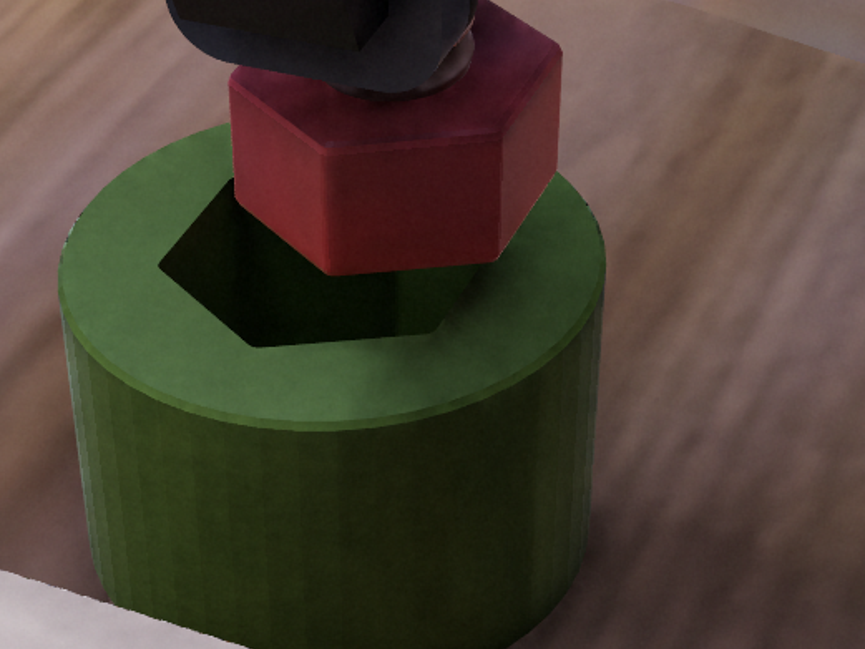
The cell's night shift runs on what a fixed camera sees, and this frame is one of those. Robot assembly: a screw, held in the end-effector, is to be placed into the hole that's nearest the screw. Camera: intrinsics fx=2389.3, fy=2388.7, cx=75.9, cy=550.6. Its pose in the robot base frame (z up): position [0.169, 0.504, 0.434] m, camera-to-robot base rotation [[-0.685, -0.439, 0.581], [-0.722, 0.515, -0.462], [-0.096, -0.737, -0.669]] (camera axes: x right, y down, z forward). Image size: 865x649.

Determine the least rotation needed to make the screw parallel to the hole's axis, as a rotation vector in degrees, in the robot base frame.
[1, 0, 0]
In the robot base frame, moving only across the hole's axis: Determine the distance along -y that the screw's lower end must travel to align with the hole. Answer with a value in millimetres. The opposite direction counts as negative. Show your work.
Move right ≈ -5.7 mm, along [-0.74, -0.67, 0.00]
Move to the far side ≈ 2.9 mm, along [0.67, -0.74, 0.00]
y: -5.7 × -0.67 + 2.9 × -0.74 = 1.7 mm
Answer: -1.7
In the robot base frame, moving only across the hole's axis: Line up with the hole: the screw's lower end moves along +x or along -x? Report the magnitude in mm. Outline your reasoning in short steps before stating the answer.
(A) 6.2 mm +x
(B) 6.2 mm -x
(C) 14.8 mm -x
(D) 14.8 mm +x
Move right ≈ -5.7 mm, along [-0.74, -0.67, 0.00]
Move to the far side ≈ 2.9 mm, along [0.67, -0.74, 0.00]
x: -5.7 × -0.74 + 2.9 × 0.67 = 6.2 mm
Answer: A
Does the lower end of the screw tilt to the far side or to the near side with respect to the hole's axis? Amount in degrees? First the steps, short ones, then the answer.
If it were straight, the screw would be seen about 56° from end-on
It's seen about 55° from end-on
Its back end leans 56 - 55 = 1° to the near side, so its lower end points to the far side
Answer: Far side, 1°
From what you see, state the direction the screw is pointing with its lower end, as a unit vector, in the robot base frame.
[0.01, -0.01, -1.00]
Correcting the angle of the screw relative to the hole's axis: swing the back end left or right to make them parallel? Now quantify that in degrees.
0°
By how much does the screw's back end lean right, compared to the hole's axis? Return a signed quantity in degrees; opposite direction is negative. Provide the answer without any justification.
0
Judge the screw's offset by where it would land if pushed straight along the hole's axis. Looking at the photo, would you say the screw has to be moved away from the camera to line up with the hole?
Yes
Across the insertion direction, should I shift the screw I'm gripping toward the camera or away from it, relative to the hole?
I should shift it away from the camera.
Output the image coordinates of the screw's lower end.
[395, 190]
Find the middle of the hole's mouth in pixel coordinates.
[327, 251]
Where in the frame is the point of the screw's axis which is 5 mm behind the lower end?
[395, 138]
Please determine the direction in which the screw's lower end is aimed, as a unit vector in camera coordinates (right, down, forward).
[0.10, 0.73, 0.68]
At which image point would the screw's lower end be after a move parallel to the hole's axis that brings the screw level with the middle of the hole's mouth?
[396, 269]
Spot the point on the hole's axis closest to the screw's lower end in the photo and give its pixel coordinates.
[325, 173]
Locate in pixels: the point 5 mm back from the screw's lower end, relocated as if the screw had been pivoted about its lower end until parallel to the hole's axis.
[395, 137]
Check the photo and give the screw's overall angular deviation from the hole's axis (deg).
1°
